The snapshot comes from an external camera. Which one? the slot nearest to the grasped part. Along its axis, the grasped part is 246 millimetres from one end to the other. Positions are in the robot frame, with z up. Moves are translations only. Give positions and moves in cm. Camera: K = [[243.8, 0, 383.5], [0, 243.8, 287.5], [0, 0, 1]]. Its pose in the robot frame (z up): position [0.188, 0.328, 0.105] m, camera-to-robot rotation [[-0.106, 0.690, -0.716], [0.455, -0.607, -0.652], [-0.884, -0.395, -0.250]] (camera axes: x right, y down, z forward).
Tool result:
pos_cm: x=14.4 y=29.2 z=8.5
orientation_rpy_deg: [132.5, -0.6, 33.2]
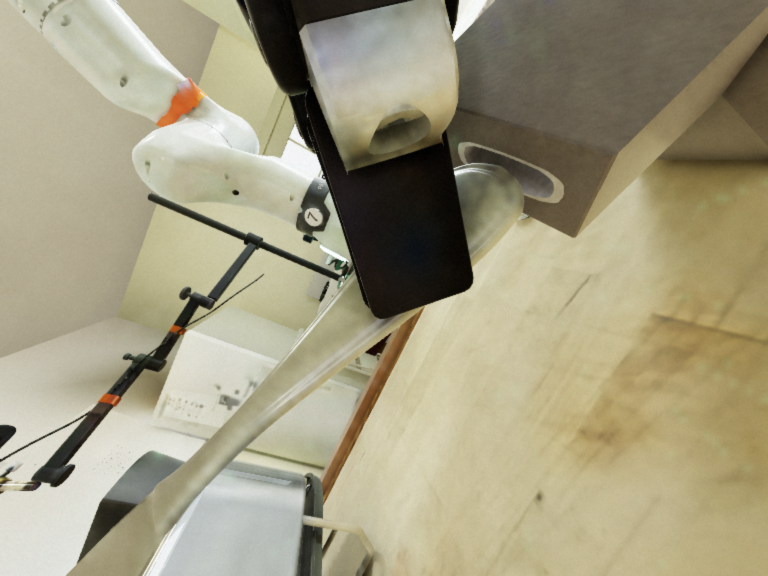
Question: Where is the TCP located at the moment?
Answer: x=14.4 y=29.2 z=8.5

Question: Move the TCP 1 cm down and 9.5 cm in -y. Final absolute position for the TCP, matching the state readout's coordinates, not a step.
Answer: x=14.4 y=19.7 z=7.5
